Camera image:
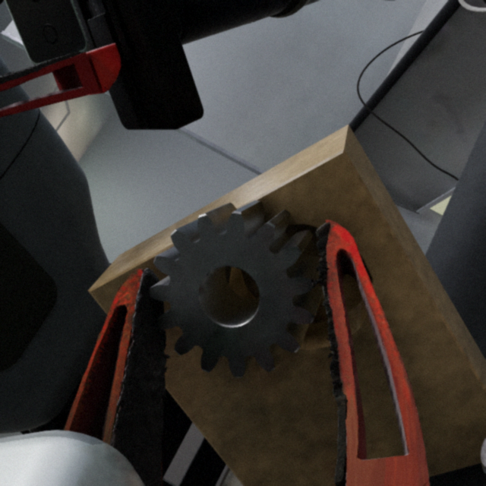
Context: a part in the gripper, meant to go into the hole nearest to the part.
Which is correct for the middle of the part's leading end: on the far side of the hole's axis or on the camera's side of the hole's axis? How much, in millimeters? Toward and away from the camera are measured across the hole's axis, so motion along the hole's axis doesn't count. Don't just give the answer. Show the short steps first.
Leading end at (251, 273), hole at (299, 290)
Gap along the axis ≈ 5.6 mm
Pushed straight in, it lands at (254, 264)
Its miss has a component of 10.8 px towards the camera
Scale that way ≈ 2.9 px/mm
Offset = 10.8 / 2.9 = 3.7 mm
So: 3.7 mm to the camera's side
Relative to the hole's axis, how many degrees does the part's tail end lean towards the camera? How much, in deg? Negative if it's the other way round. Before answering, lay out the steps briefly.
Leading end at (251, 273)
20 mm back along its center line: (234, 291)
If it were straight, that would be at (235, 310)
The difference has a component of 16.3 px towards the camera
At about 3.25 px/mm, that's 16.3 / 3.25 = 5.0 mm
Its tail end leans asin(5.0 / 20) = 14° that way, so its leading end points away from the camera
So: 14
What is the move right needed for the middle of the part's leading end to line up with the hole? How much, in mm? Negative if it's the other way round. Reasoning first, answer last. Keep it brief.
Leading end at (251, 273), hole at (299, 290)
Gap along the axis ≈ 5.6 mm
Pushed straight in, it lands at (254, 264)
Its miss has a component of 50.4 px left
Scale that way ≈ 3.38 px/mm
Offset = 50.4 / 3.38 = 14.9 mm
So: 14.9
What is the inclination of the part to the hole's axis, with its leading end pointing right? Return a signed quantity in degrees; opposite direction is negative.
5
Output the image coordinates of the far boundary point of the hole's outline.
(280, 345)
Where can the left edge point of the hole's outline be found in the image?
(230, 267)
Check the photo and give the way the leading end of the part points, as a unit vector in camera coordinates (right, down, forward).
[0.23, -0.18, 0.96]
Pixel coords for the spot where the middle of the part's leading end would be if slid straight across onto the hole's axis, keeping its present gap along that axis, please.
(297, 300)
